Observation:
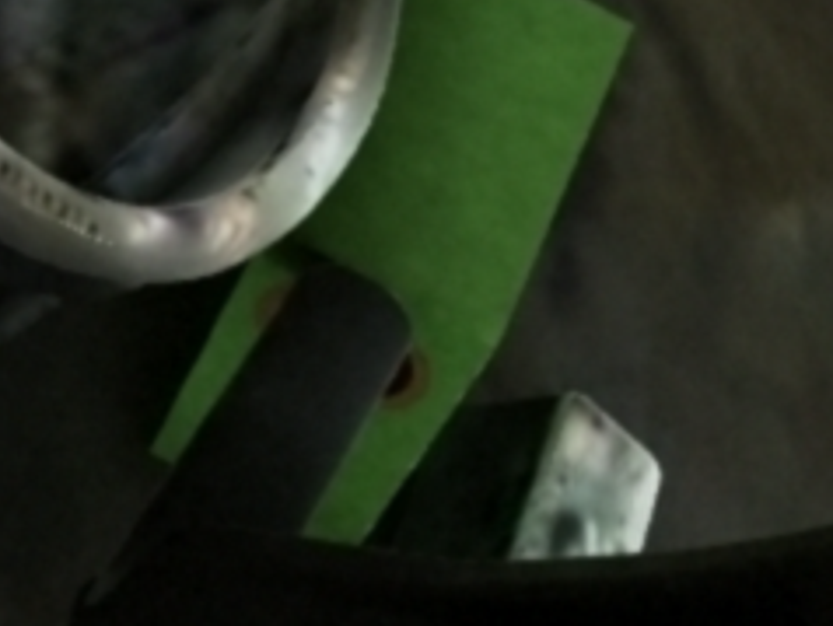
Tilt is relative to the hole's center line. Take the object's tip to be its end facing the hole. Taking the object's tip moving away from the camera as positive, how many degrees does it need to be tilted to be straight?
4°
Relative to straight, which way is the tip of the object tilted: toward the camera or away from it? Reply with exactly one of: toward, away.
toward
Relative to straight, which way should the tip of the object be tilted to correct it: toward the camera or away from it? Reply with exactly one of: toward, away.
away
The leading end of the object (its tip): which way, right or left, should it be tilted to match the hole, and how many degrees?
Left, 4°
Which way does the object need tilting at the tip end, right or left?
Left
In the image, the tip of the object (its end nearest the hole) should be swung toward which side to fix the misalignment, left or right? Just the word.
left
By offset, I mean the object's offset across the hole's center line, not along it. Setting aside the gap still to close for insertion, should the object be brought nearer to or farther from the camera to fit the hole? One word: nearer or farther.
farther
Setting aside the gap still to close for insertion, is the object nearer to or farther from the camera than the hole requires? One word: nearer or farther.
nearer
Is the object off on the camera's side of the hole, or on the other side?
the camera's side
